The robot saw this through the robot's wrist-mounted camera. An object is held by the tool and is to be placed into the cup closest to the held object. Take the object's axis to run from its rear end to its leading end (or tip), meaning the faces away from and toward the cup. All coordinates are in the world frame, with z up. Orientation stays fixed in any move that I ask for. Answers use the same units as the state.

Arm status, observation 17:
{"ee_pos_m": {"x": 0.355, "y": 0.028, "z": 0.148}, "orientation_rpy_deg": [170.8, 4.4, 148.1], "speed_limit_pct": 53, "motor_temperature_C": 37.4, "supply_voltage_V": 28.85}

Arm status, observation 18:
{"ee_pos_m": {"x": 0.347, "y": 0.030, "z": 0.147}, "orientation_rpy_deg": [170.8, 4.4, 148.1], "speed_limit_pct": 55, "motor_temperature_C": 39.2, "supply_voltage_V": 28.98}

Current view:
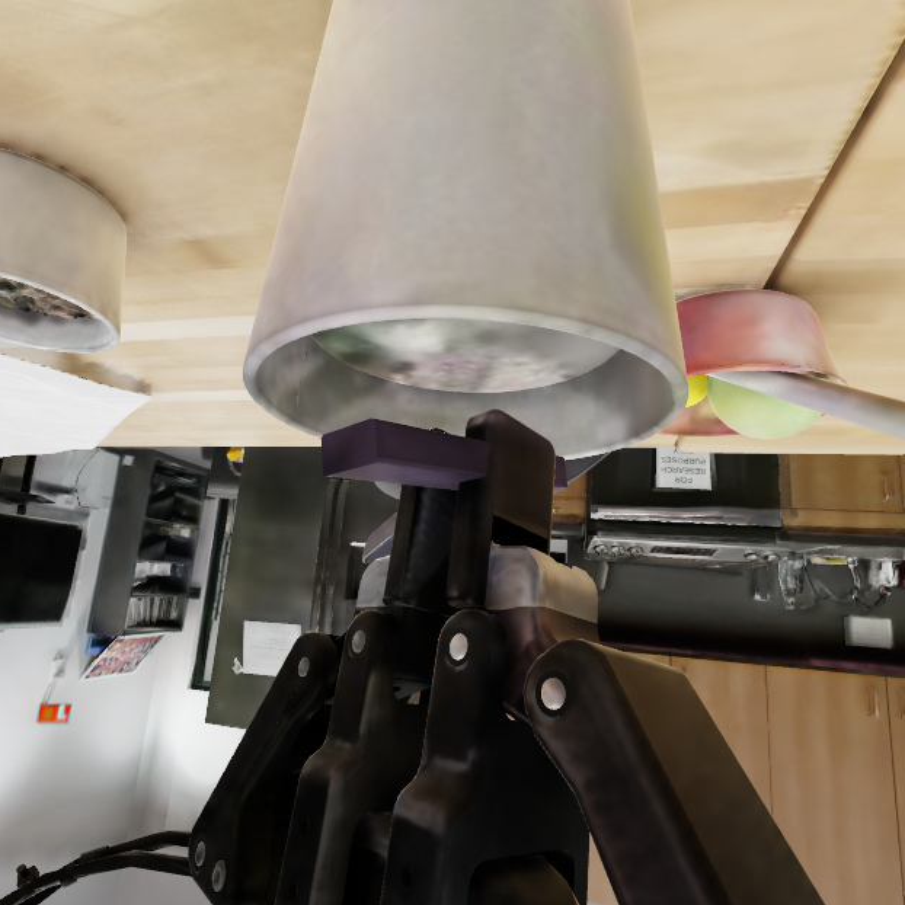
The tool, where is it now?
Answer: {"x": 0.347, "y": 0.030, "z": 0.147}
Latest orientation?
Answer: [170.8, 4.4, 148.1]
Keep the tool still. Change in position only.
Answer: {"x": 0.000, "y": 0.000, "z": 0.000}
